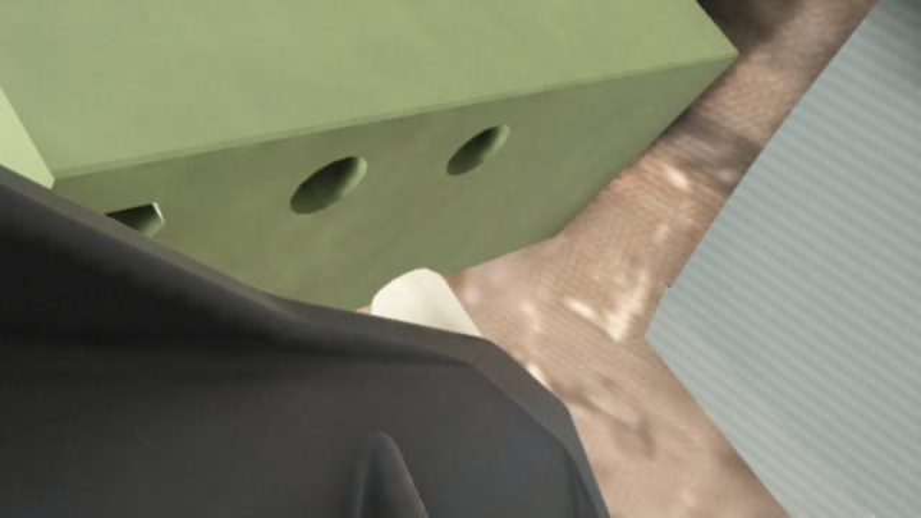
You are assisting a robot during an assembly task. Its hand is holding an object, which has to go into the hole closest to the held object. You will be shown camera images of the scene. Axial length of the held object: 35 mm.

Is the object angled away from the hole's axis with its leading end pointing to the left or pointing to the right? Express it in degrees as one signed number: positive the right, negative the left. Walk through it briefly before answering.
Leading end at (397, 283)
10 mm back along its center line: (451, 367)
If it were straight, that would be at (453, 366)
The difference has a component of 1.7 px to the left
At about 10.28 px/mm, that's 1.7 / 10.28 = 0.2 mm
Its rear end leans asin(0.2 / 10) = 1° that way, so its leading end points to the right
Final answer: 1
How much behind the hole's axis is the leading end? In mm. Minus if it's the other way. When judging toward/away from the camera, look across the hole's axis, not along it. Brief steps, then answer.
Leading end at (397, 283), hole at (328, 186)
Gap along the axis ≈ 12.0 mm
Pushed straight in, it lands at (334, 189)
Its miss has a component of 6.4 px away from the viewer
Scale that way ≈ 3.68 px/mm
Offset = 6.4 / 3.68 = 1.7 mm
Final answer: 1.7
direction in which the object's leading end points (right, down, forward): [-0.54, -0.81, 0.22]
